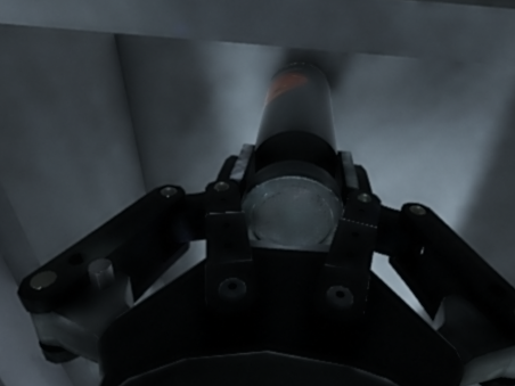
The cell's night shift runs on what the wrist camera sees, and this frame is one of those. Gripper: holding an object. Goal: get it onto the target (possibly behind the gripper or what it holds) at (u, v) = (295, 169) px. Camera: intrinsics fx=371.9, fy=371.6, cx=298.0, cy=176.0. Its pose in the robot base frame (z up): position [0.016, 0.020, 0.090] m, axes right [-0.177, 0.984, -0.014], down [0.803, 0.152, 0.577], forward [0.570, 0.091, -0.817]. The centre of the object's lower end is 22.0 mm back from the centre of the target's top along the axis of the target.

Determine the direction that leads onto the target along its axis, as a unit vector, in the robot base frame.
[0.00, 0.00, -1.00]

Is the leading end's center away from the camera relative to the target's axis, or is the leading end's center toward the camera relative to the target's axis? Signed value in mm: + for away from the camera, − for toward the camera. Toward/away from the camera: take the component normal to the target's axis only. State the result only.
+2

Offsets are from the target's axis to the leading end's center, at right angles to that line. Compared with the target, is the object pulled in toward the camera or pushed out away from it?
Pushed out

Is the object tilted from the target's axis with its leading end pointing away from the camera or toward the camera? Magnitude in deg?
4° away

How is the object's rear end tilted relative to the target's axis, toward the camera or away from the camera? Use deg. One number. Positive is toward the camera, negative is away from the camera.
+4

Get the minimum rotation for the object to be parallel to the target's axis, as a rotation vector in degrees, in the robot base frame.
[-1, 4, 0]

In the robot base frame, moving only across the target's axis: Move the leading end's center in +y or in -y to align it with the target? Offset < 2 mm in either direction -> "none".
none
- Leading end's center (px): (292, 202)
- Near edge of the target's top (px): (296, 129)
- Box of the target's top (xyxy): [251, 130, 339, 203]
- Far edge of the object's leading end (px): (290, 240)
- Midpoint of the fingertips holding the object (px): (295, 163)
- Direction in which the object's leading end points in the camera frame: [0.01, -0.52, 0.85]
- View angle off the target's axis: 34°
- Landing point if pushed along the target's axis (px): (293, 172)
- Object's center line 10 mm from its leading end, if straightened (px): (291, 219)
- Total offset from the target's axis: 2 mm
